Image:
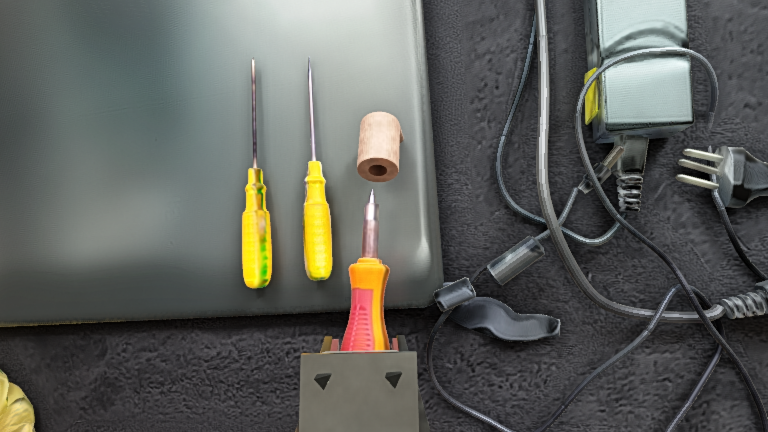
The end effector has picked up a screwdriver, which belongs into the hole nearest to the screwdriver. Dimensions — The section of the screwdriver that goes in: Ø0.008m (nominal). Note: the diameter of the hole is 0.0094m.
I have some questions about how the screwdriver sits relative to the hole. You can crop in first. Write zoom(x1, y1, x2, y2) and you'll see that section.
zoom(330, 140, 430, 240)
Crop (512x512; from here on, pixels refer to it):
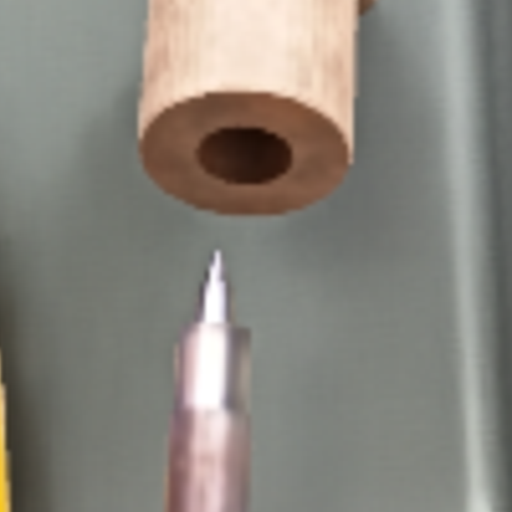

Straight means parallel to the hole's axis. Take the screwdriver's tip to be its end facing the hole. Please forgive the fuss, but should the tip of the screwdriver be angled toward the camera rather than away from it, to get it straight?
No

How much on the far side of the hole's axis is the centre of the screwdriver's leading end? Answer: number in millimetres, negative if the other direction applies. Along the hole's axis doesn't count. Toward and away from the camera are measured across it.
5
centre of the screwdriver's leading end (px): (217, 252)
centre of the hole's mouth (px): (244, 156)
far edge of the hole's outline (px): (243, 184)
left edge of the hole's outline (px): (195, 153)
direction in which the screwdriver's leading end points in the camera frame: [0.03, -0.98, 0.21]
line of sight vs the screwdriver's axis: 74.3 deg
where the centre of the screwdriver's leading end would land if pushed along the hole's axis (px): (221, 187)
